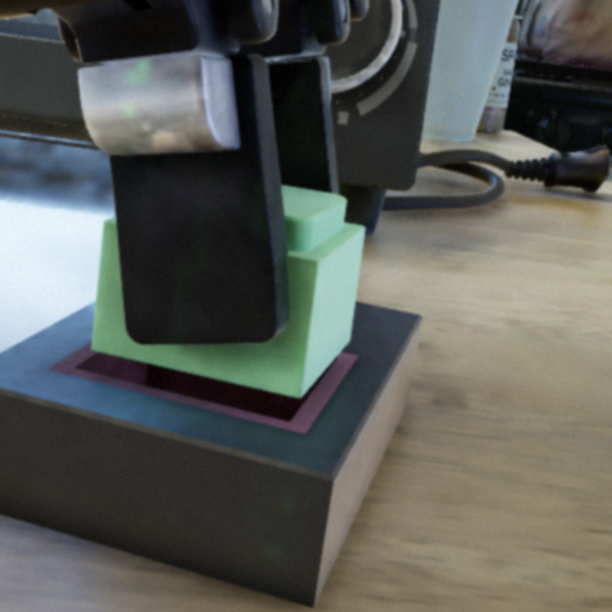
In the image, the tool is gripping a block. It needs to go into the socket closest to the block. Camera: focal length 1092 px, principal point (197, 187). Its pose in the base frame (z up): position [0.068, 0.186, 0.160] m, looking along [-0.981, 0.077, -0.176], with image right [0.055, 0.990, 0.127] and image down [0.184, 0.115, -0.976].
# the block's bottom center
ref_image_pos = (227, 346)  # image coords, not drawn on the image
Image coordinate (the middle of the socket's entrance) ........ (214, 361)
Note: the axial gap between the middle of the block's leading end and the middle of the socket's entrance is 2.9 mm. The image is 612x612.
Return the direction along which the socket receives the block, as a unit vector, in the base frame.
[0.00, 0.00, -1.00]

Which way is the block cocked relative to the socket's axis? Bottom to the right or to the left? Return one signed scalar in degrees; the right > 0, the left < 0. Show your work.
Bottom at (227, 346)
10 mm back along its center line: (235, 282)
If it were straight, that would be at (236, 283)
The difference has a component of 0.9 px to the left
At about 6.63 px/mm, that's 0.9 / 6.63 = 0.1 mm
Its top leans asin(0.1 / 10) = 1° that way, so its bottom points to the right
So: 1

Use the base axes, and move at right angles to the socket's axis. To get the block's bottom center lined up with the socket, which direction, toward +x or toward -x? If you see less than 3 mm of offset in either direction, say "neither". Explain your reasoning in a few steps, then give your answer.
Move to the right ≈ -1.7 mm, along [0.12, 0.99, 0.00]
Move away from the viewer ≈ 0.2 mm, along [-0.99, 0.12, 0.00]
x: -1.7 × 0.12 + 0.2 × -0.99 = -0.4 mm
So: neither

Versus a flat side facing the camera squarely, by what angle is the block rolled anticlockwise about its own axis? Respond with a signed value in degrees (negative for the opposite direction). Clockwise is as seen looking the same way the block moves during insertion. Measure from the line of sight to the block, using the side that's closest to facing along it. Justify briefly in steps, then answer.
Across its bottom, its midline runs from (133, 325) to (327, 368)
Square to the camera, that would run from (125, 332) to (330, 359)
So it's rolled about 16° clockwise
So: -16
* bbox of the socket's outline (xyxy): [73, 314, 338, 421]
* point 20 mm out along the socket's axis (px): (231, 235)
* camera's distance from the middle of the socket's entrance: 16.9 cm
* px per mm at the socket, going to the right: 6.5
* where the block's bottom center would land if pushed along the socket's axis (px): (225, 363)
